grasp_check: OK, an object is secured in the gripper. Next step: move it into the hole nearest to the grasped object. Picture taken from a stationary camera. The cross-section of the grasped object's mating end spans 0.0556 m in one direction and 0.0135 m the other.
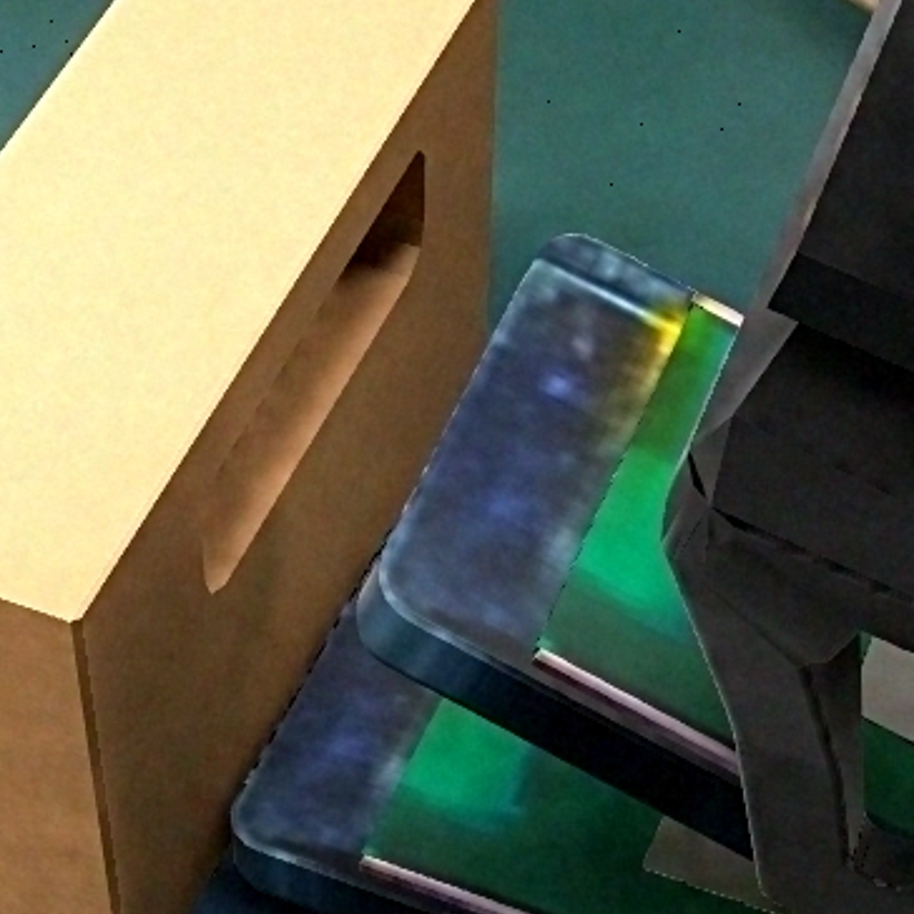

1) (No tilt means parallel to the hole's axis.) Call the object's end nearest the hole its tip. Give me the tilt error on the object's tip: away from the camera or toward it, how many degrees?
Toward the camera, 16°

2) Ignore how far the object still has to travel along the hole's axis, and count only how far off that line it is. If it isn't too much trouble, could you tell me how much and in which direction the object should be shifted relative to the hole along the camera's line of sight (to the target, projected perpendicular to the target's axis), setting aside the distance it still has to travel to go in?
18.4 mm away from the camera

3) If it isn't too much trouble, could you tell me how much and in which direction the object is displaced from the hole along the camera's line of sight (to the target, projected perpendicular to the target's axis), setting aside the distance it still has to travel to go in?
18.4 mm toward the camera

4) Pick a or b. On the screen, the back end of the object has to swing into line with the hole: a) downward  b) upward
b
